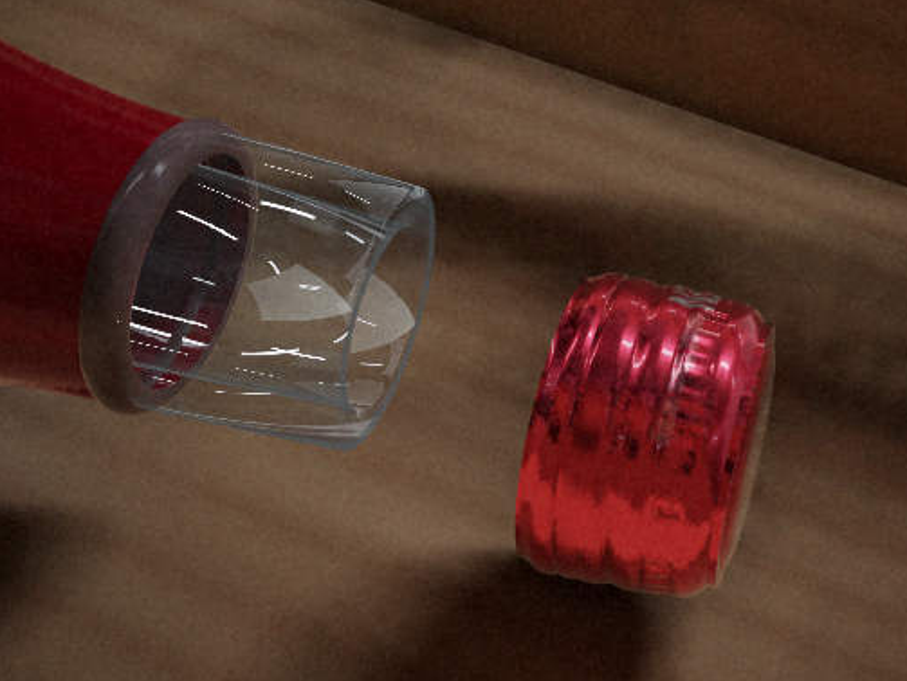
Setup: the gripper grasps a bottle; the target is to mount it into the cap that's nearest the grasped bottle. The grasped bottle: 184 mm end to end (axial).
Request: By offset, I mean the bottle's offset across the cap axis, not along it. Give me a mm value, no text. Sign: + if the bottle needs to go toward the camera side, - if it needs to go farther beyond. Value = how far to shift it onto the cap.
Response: -7.4

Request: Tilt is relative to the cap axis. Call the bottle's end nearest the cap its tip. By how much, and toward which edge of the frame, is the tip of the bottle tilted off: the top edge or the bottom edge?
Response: 2° toward the bottom edge

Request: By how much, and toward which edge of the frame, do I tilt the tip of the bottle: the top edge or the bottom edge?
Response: 2° toward the top edge

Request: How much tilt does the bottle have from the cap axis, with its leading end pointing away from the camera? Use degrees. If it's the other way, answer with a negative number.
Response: +1
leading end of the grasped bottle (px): x=385, y=318
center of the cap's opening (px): x=560, y=416
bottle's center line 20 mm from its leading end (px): x=169, y=264
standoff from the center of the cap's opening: 16.0 mm
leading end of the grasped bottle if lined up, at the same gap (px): x=393, y=381
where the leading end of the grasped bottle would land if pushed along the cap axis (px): x=559, y=354
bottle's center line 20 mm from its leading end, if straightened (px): x=169, y=273
